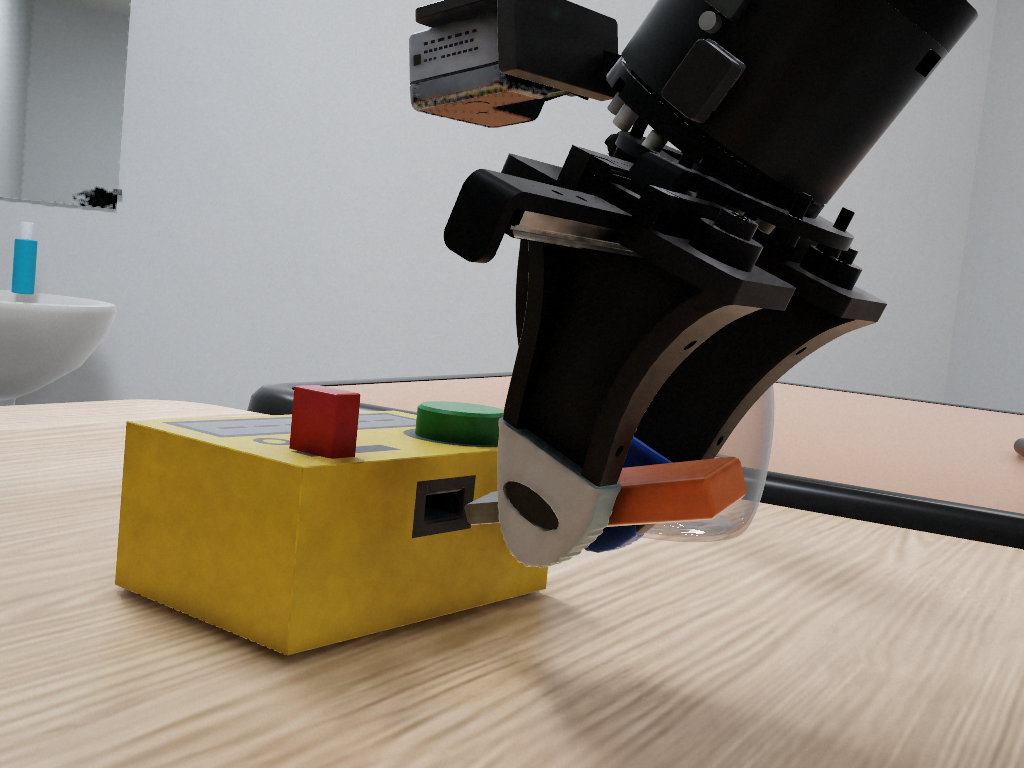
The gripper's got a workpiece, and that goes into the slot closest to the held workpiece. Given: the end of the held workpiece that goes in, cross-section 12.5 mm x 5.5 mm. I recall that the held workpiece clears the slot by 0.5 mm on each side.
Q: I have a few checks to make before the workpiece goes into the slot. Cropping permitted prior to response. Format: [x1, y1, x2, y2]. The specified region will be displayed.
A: [400, 440, 520, 560]
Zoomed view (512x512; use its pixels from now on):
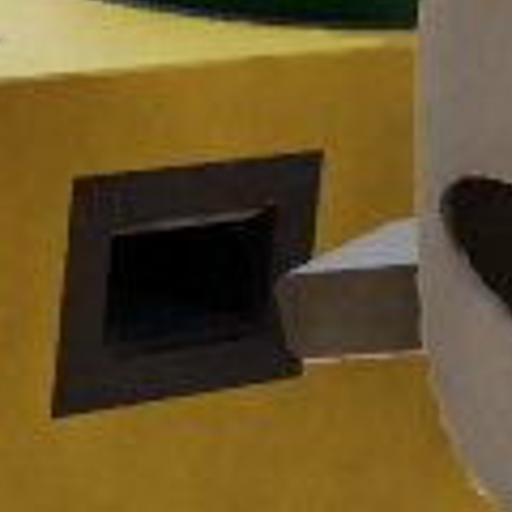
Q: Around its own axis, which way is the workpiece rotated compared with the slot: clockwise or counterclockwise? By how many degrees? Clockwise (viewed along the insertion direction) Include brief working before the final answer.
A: Across its leading end, its midline runs from (321, 248) to (341, 335)
Matched to the slot, that would run from (327, 247) to (336, 336)
So it's rolled about 11° counterclockwise
Answer: 11° counterclockwise
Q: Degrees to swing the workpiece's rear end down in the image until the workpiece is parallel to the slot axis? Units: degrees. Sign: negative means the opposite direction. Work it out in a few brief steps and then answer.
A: Leading end at (331, 292)
10 mm back along its center line: (462, 280)
If it were straight, that would be at (460, 324)
The difference has a component of 43.4 px up in the image
At about 16.74 px/mm, that's 43.4 / 16.74 = 2.6 mm
Its rear end leans asin(2.6 / 10) = 15° that way, so its leading end points down in the image
Answer: +15
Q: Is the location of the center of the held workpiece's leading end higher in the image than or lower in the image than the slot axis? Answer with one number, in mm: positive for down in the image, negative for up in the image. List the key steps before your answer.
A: Leading end at (331, 292), slot at (190, 280)
Gap along the axis ≈ 11.6 mm
Pushed straight in, it lands at (189, 255)
Its miss has a component of 24.2 px up in the image
Scale that way ≈ 16.04 px/mm
Offset = 24.2 / 16.04 = 1.5 mm
Answer: -1.5
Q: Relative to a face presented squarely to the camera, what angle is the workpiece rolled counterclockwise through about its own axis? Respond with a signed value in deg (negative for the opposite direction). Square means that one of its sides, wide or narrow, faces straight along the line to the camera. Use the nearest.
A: +14
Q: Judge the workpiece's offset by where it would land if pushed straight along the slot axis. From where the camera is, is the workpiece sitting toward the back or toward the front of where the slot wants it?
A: front
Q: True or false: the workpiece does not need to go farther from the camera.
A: False
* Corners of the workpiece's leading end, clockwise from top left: (261, 277), (380, 220), (399, 305), (282, 365)
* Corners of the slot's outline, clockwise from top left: (118, 230), (271, 210), (259, 329), (106, 352)
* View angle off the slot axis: 51°
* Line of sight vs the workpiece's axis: 52°
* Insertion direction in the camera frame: [-0.79, -0.13, 0.60]
